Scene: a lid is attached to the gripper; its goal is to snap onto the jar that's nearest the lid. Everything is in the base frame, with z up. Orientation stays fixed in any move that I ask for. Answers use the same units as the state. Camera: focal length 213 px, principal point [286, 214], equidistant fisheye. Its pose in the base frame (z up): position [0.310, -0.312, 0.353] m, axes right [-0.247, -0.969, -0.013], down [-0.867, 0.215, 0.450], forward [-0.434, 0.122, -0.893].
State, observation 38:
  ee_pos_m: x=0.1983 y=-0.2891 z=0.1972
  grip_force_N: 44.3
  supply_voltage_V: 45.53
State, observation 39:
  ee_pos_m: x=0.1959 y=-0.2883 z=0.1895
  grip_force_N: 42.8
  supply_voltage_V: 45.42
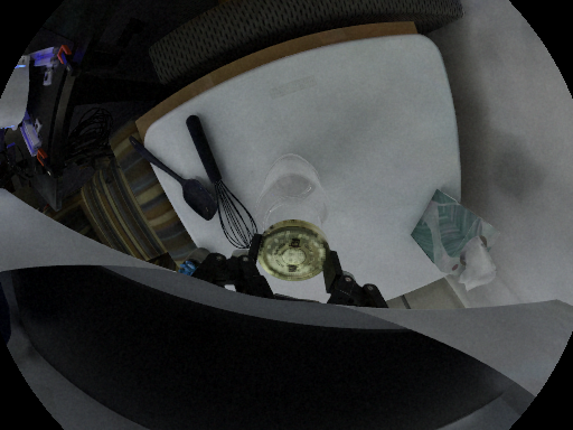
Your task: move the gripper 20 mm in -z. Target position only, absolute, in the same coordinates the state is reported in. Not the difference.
x=0.1959 y=-0.2883 z=0.1695
